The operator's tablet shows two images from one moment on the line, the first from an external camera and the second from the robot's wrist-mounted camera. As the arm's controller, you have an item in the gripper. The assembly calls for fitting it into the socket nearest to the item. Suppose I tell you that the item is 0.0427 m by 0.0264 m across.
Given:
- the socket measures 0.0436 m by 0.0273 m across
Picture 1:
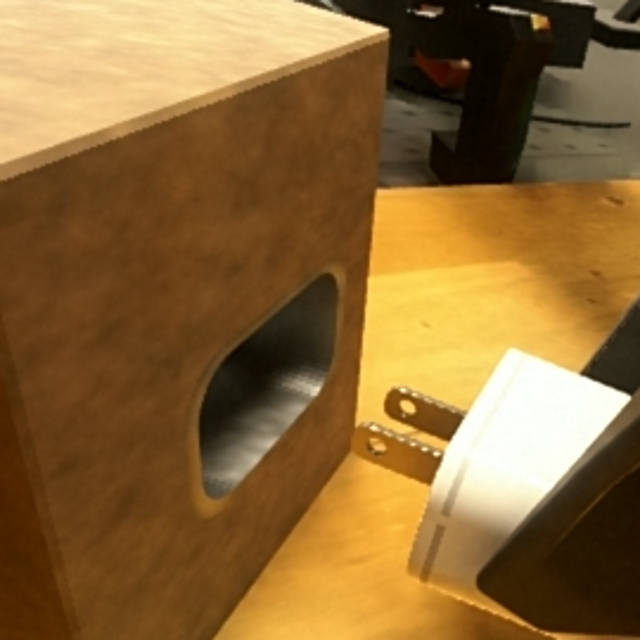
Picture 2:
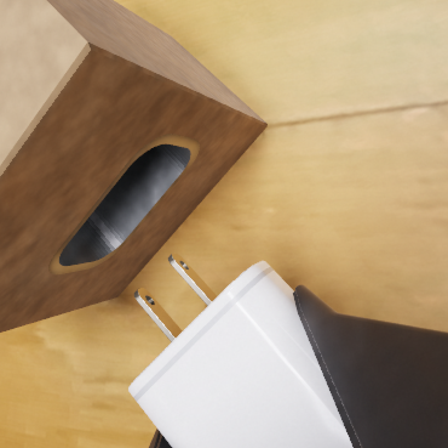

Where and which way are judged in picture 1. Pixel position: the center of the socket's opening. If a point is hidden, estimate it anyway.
(278, 379)

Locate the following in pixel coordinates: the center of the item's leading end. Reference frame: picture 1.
(370, 415)

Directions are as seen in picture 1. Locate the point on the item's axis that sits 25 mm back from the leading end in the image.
(514, 474)

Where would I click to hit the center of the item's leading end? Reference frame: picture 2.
(154, 272)

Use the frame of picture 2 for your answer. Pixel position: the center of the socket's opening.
(127, 207)

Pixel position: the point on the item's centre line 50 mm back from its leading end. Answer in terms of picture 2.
(301, 442)

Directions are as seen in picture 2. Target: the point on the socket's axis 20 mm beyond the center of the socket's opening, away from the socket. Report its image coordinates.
(174, 263)

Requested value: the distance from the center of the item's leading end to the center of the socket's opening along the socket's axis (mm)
18 mm

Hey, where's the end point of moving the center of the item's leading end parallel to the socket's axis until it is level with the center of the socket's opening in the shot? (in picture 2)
(111, 220)

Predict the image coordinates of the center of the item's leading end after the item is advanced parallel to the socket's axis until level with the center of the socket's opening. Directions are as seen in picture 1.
(263, 380)

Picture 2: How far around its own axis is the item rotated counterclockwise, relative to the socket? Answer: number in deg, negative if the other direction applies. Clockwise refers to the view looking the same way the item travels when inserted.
-7

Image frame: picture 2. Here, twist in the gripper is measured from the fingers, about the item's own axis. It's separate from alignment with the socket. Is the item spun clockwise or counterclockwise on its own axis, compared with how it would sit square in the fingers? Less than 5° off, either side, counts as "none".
none

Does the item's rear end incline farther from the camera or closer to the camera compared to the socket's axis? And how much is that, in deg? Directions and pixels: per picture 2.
farther, 4°

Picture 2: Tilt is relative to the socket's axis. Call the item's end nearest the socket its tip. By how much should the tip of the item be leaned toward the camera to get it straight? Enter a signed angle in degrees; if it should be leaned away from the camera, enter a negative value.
-4°

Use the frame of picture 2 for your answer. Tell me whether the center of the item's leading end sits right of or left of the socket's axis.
left

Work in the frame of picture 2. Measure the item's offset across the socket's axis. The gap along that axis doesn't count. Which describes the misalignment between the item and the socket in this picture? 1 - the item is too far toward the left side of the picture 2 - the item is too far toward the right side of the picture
1

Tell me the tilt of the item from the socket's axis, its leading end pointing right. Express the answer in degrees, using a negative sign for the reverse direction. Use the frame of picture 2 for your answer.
-1
